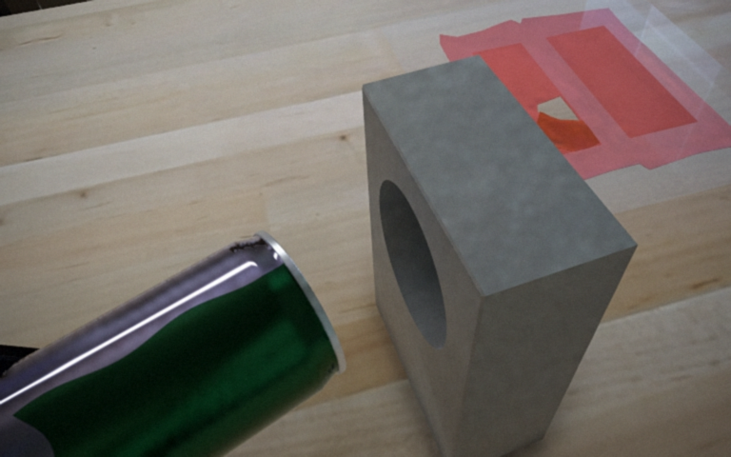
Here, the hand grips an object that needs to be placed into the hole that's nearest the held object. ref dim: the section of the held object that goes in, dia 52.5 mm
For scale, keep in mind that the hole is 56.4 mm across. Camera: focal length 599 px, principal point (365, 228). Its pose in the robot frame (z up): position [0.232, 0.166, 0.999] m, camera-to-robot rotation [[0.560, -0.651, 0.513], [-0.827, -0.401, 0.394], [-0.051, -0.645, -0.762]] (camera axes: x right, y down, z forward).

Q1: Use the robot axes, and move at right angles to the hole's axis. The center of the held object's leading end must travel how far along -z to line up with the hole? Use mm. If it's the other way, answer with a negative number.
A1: -0.4

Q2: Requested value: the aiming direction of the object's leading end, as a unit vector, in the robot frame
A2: [0.93, -0.36, 0.03]

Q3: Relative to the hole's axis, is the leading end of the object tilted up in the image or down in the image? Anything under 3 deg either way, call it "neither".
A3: up

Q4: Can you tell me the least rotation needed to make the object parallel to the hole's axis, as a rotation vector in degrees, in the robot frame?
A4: [1, 2, -15]

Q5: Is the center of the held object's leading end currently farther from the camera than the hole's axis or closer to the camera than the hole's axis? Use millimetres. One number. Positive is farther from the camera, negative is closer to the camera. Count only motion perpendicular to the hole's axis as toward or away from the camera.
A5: 0.1

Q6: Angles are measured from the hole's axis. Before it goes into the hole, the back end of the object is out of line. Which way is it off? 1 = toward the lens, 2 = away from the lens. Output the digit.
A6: 1

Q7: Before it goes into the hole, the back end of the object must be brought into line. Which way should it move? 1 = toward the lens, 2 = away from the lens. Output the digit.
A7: 2
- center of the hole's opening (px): (409, 264)
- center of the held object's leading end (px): (301, 300)
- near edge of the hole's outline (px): (432, 257)
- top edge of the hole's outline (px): (383, 181)
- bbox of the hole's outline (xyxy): [379, 179, 446, 349]
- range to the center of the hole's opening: 19.4 cm
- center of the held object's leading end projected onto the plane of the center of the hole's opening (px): (410, 266)
